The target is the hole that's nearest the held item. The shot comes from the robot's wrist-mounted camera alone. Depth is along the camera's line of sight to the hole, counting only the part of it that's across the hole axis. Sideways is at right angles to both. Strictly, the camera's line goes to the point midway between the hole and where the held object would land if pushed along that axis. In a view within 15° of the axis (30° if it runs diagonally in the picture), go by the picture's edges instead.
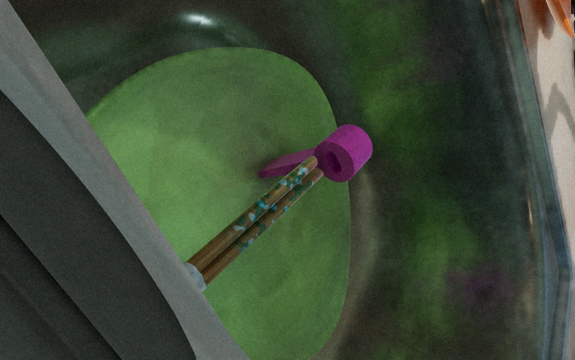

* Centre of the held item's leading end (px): (316, 165)
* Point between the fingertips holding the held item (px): (170, 285)
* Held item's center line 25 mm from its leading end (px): (290, 188)
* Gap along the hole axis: 14.7 mm
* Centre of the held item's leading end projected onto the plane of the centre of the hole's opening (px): (330, 153)
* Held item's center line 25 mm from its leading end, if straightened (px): (290, 189)
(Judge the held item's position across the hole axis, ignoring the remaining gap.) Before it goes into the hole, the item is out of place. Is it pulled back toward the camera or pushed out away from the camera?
Pulled back
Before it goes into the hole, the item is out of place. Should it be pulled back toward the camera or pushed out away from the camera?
Pushed out
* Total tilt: 0 degrees
